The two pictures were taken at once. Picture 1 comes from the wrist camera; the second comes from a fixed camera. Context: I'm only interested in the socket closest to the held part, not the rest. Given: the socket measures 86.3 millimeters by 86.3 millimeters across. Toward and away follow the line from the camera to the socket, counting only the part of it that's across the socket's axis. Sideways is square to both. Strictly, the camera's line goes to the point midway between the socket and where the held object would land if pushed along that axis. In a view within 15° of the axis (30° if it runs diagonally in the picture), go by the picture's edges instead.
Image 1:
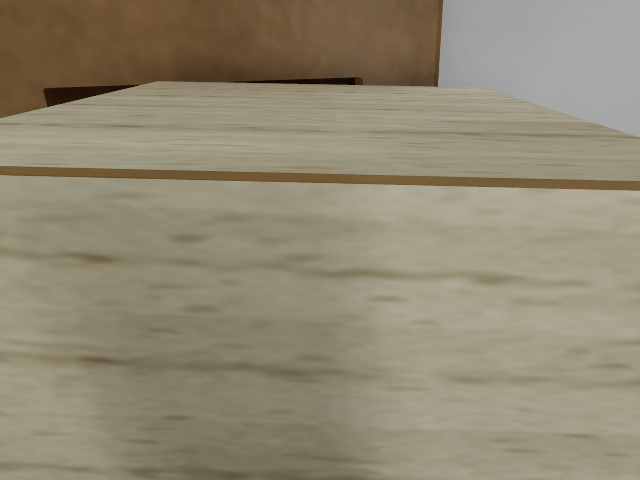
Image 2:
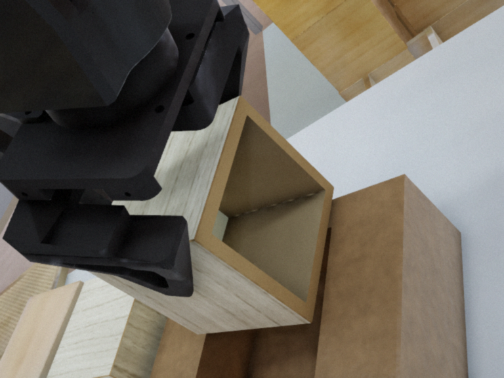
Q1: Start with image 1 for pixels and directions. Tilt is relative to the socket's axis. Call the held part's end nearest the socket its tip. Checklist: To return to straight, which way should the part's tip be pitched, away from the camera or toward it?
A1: The tip should be pitched 2° away from the camera.
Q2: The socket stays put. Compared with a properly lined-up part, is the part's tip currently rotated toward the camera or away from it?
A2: The tip is rotated 2° toward the camera.
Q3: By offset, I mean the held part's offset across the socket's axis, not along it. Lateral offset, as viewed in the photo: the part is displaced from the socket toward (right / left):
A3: Right
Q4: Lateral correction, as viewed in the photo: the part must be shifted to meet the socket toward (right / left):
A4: Left
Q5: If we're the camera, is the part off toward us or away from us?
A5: toward us
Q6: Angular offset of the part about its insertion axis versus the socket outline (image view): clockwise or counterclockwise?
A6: clockwise
